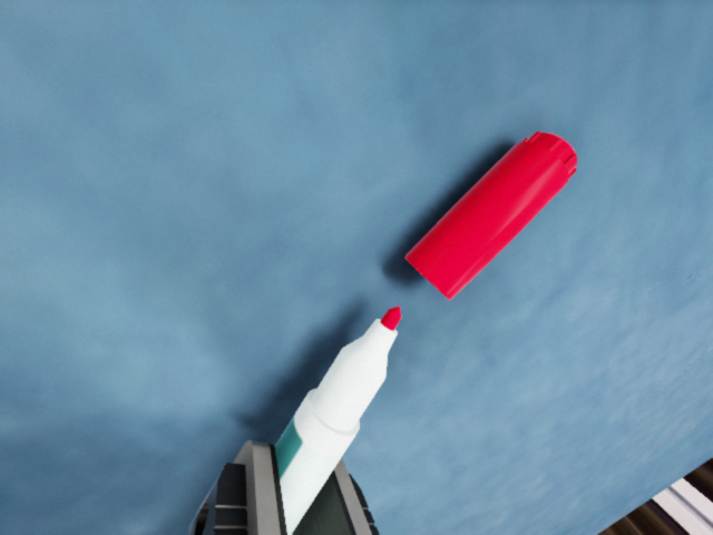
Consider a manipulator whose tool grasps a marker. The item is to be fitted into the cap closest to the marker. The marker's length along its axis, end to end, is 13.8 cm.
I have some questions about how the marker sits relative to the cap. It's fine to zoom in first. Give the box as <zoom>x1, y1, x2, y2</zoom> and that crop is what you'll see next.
<zoom>290, 210, 460, 380</zoom>
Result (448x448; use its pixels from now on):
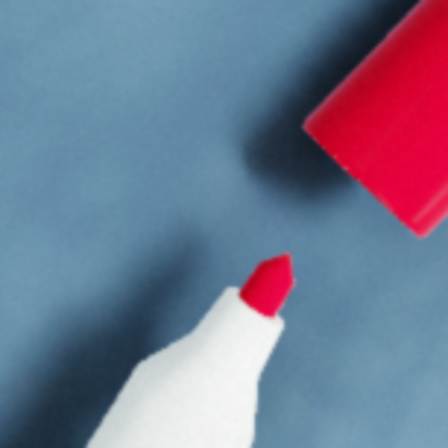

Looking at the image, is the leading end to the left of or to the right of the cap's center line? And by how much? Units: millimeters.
0.0 mm

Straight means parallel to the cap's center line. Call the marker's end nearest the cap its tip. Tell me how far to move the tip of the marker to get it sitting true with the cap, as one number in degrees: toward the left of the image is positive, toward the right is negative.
-12°

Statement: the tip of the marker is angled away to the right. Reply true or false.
false

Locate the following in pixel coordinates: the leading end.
[289, 252]

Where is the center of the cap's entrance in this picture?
[359, 181]

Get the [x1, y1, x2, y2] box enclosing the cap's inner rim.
[309, 134, 411, 230]

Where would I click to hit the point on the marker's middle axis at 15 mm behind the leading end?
[212, 374]

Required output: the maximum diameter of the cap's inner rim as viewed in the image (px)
140

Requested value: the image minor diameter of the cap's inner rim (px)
1

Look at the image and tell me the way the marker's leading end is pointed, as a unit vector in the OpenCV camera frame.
[0.52, -0.85, -0.09]

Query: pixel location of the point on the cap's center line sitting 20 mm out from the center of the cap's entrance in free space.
[227, 314]

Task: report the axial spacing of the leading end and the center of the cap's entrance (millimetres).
10.0

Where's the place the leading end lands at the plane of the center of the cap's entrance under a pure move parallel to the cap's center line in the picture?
[360, 181]
